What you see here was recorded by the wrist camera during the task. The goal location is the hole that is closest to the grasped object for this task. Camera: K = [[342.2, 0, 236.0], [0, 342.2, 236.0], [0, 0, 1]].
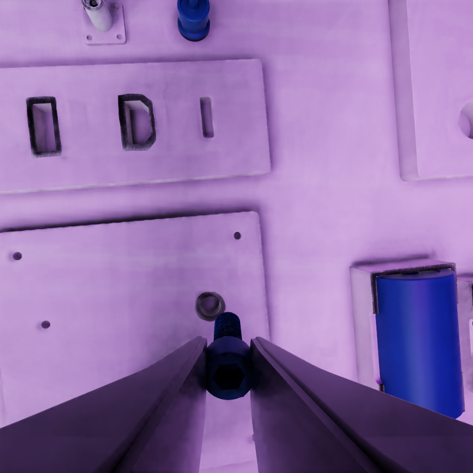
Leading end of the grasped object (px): (227, 323)
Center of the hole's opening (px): (210, 306)
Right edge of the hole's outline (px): (220, 306)
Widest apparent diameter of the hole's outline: 21 px
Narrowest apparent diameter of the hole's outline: 20 px
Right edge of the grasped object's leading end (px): (240, 323)
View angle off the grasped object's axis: 25.5 deg
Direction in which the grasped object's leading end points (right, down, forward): [-0.04, -0.19, 0.98]
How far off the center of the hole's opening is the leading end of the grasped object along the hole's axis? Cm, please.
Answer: Unclear from nearly end-on: probably 2.80 to 4.40 cm. A look from the side would settle it.
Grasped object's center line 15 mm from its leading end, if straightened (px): (232, 338)
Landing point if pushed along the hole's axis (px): (219, 297)
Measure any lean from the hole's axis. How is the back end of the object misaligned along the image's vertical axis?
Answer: Tilted down
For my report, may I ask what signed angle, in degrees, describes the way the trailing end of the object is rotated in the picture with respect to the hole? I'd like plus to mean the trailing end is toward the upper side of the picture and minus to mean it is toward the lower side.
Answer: -9.5°
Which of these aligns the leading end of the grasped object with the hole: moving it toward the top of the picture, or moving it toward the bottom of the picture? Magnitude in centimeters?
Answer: 0.40 cm down
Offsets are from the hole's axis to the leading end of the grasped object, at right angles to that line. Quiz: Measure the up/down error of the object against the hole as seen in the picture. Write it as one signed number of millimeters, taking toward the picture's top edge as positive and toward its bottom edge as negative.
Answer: +4.0 mm
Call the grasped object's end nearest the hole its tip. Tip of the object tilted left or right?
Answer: Right
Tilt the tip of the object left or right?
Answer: Left
